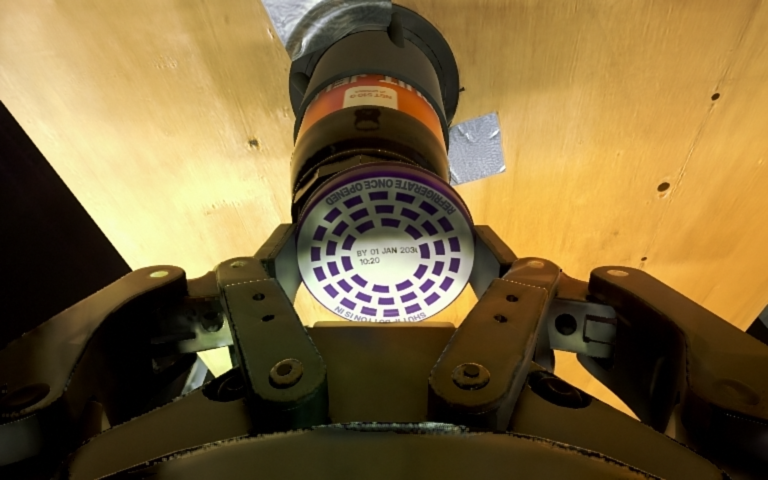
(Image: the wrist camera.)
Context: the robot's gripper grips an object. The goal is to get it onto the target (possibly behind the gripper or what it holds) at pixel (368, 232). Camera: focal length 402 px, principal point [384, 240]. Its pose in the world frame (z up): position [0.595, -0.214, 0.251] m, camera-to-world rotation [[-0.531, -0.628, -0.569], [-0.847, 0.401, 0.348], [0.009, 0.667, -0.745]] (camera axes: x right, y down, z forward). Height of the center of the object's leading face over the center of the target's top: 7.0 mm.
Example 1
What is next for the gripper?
Tilt the object's tail end 11° away from the viewer, pivoting on its leading end. Move the object 6.5 mm to the left and 0.6 mm toward the viewer. Then slide it straight on.

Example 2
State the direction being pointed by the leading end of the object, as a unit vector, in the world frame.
[-0.17, 0.09, -0.98]

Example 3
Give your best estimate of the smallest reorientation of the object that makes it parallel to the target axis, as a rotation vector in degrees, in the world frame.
[-5, -10, 0]

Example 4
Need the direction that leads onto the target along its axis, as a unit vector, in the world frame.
[0.00, 0.00, -1.00]
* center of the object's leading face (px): [385, 246]
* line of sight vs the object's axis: 32°
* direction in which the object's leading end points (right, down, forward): [0.01, -0.51, 0.86]
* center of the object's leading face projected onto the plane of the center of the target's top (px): [385, 233]
